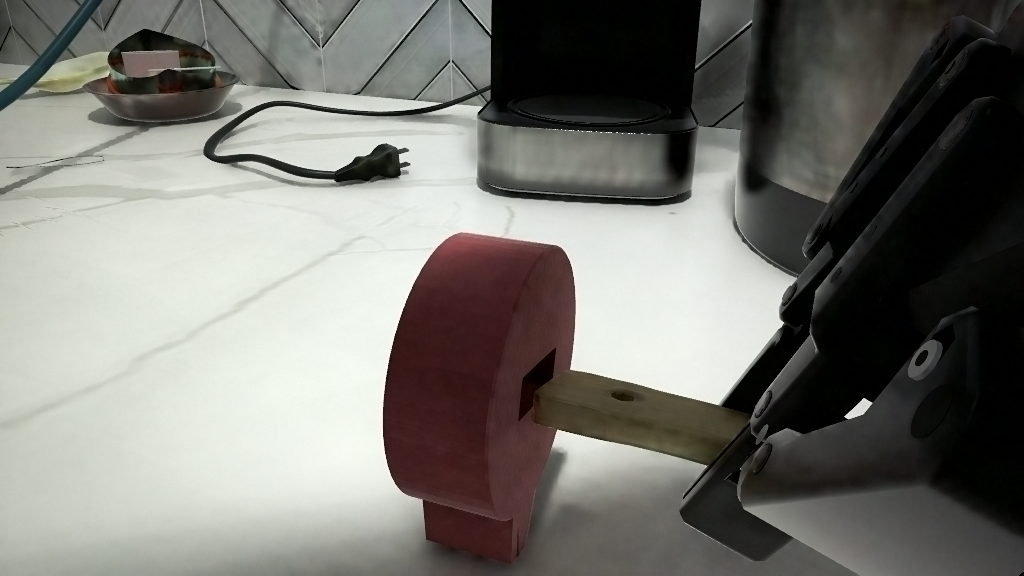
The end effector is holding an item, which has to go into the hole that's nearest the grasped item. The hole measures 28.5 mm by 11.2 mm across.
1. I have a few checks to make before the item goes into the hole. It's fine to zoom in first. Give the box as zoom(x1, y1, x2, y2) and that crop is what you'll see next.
zoom(470, 290, 740, 560)
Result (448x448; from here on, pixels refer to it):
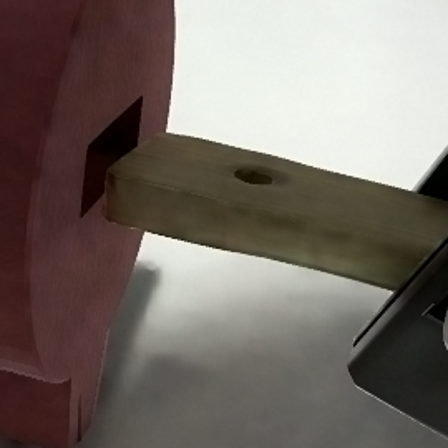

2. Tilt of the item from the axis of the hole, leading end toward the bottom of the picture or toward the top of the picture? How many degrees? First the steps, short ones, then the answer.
Leading end at (128, 171)
30 mm back along its center line: (322, 216)
If it were straight, that would be at (325, 212)
The difference has a component of 4.0 px toward the bottom of the picture
At about 6.98 px/mm, that's 4.0 / 6.98 = 0.6 mm
Its tail end leans asin(0.6 / 30) = 1° that way, so its leading end points toward the top of the picture
So: up, 1°

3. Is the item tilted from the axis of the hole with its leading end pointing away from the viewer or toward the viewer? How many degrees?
away, 5°

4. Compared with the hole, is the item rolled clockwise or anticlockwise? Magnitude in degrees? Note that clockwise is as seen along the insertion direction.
clockwise, 1°

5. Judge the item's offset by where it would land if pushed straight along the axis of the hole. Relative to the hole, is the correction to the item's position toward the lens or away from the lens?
Toward the lens
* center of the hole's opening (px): (113, 152)
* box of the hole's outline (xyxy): [79, 93, 143, 220]
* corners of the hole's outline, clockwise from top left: (86, 146), (143, 93), (136, 158), (79, 220)
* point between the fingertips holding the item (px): (429, 325)
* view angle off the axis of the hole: 75°
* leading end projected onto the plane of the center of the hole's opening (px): (114, 168)
